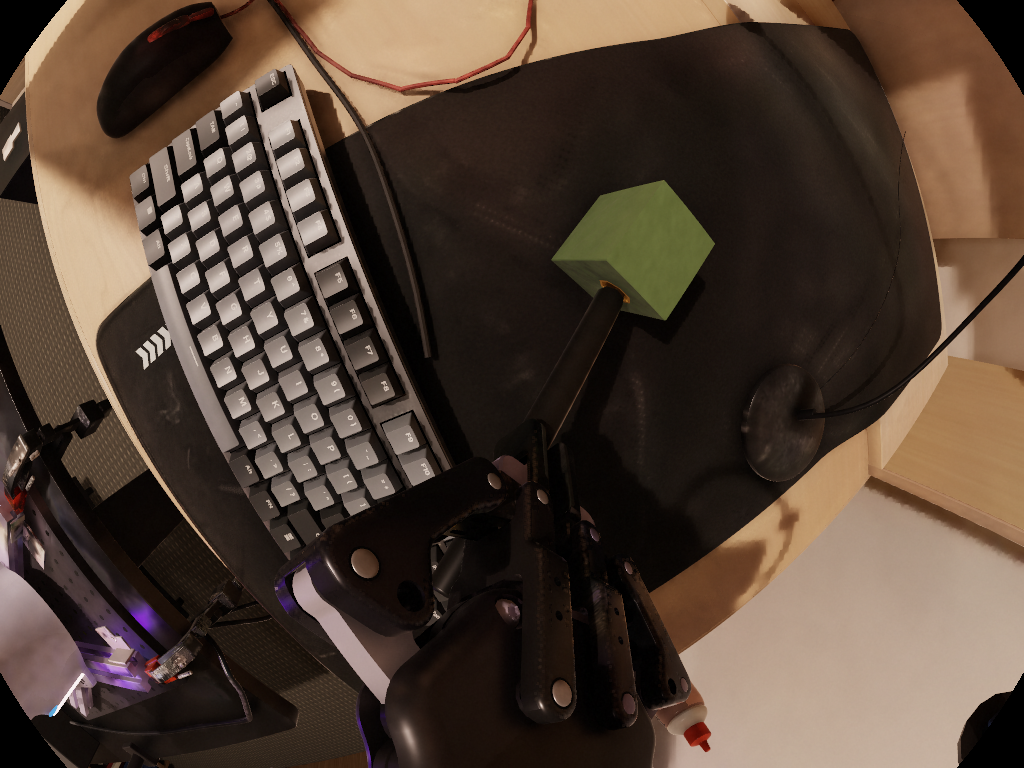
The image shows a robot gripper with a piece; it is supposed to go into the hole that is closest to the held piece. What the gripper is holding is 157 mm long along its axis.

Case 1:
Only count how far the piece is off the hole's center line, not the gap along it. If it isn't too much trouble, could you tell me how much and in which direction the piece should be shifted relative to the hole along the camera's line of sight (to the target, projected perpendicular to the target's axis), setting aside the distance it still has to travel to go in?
3.1 mm away from the camera

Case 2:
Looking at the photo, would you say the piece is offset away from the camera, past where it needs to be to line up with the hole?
No

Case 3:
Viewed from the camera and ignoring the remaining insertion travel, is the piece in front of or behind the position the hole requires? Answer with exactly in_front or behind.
in_front

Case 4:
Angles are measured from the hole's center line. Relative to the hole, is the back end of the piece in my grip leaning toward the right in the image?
Yes

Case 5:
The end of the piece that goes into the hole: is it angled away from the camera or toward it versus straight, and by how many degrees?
Away from the camera, 26°

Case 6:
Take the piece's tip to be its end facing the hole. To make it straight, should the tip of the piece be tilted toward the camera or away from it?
The tip should be tilted 26° toward the camera.
